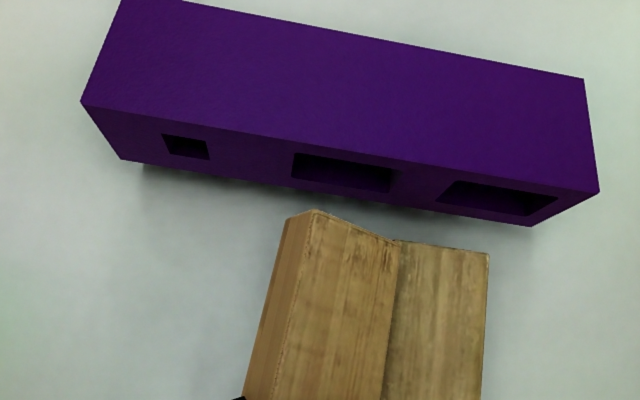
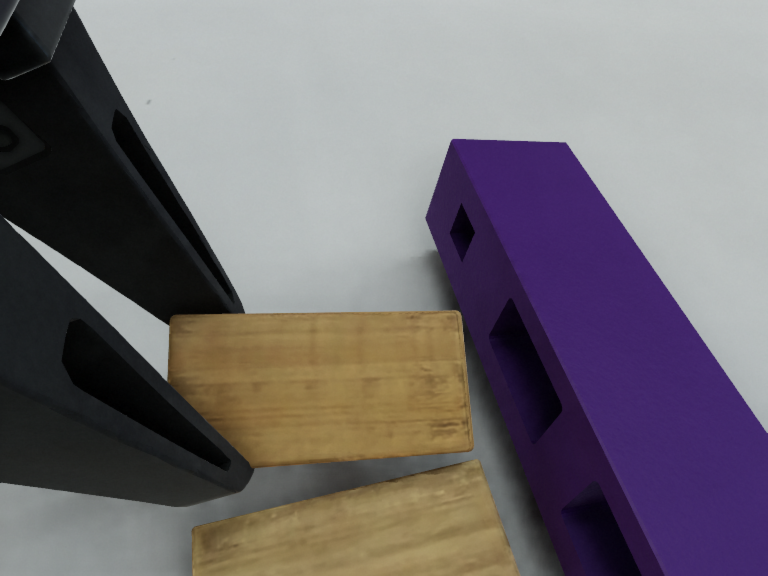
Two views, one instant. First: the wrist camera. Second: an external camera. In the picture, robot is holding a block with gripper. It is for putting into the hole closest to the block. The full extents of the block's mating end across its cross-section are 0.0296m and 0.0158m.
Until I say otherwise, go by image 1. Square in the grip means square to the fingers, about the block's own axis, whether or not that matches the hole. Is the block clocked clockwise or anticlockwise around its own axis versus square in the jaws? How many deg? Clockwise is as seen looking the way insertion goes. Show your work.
Across its leading end, its midline runs from [298, 211] to [385, 247]
Square in the fingers, that would run from [291, 217] to [396, 243]
So it's rolled about 25° clockwise
Final answer: 25° clockwise
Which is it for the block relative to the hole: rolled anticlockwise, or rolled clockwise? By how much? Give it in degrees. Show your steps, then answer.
Across its leading end, its midline runs from [298, 211] to [385, 247]
Matched to the hole, that would run from [291, 217] to [396, 243]
So it's rolled about 25° clockwise
Final answer: 25° clockwise
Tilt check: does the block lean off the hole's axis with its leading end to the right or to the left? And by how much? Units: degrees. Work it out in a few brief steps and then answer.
Leading end at [344, 230]
30 mm back along its center line: [321, 344]
If it were straight, that would be at [331, 346]
The difference has a component of 10.0 px to the left
At about 4.06 px/mm, that's 10.0 / 4.06 = 2.5 mm
Its tail end leans asin(2.5 / 30) = 5° that way, so its leading end points to the right
Final answer: 5° right
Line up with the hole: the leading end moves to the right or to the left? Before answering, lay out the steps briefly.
Leading end at [344, 230], hole at [344, 174]
Gap along the axis ≈ 16.7 mm
Pushed straight in, it lands at [350, 175]
Its miss has a component of 5.5 px to the right
Scale that way ≈ 3.48 px/mm
Offset = 5.5 / 3.48 = 1.6 mm
Final answer: left
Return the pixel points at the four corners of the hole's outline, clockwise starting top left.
[294, 151], [405, 170], [387, 193], [290, 177]
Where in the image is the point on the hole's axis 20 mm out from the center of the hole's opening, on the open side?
[337, 241]
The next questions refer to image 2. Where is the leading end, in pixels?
[456, 382]
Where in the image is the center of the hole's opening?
[521, 369]
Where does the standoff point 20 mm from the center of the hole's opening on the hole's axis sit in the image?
[441, 377]
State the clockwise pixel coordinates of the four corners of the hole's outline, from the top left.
[510, 295], [564, 409], [532, 446], [487, 337]
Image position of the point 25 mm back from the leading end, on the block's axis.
[344, 387]
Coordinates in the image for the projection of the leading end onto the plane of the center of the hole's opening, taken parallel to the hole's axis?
[523, 375]
